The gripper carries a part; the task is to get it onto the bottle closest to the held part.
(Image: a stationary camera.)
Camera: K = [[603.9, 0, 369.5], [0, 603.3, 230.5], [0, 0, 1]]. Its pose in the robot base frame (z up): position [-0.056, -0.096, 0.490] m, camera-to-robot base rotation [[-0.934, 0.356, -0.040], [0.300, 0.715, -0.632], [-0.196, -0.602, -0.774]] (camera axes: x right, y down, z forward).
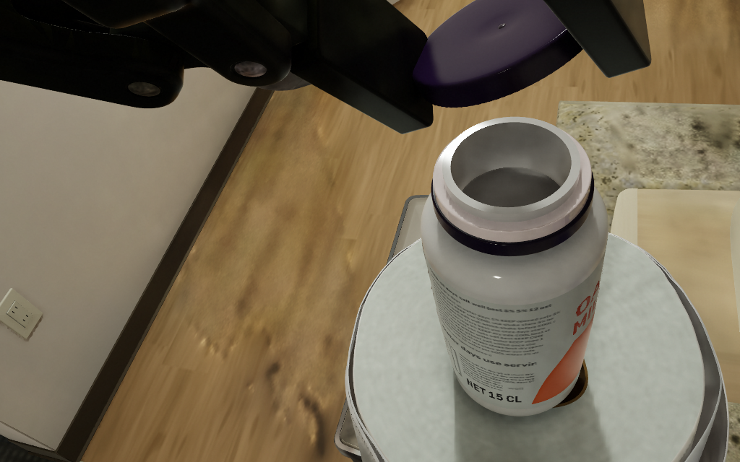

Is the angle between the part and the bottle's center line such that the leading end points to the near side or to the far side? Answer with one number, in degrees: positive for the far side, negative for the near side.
-11
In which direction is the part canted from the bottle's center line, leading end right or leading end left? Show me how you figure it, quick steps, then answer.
Leading end at (507, 46)
10 mm back along its center line: (487, 1)
If it were straight, that would be at (506, 0)
The difference has a component of 19.0 px left
At about 5.56 px/mm, that's 19.0 / 5.56 = 3.4 mm
Its top leans asin(3.4 / 10) = 20° that way, so its leading end points right
=> Right
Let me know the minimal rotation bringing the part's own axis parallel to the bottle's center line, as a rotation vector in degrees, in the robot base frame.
[-18, -14, 0]
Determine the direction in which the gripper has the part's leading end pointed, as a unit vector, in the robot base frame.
[-0.24, 0.30, -0.92]
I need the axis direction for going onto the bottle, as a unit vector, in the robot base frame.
[0.00, 0.00, -1.00]
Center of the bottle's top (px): (509, 161)
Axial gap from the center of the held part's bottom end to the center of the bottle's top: 32.7 mm
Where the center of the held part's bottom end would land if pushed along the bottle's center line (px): (510, 161)
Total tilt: 23°
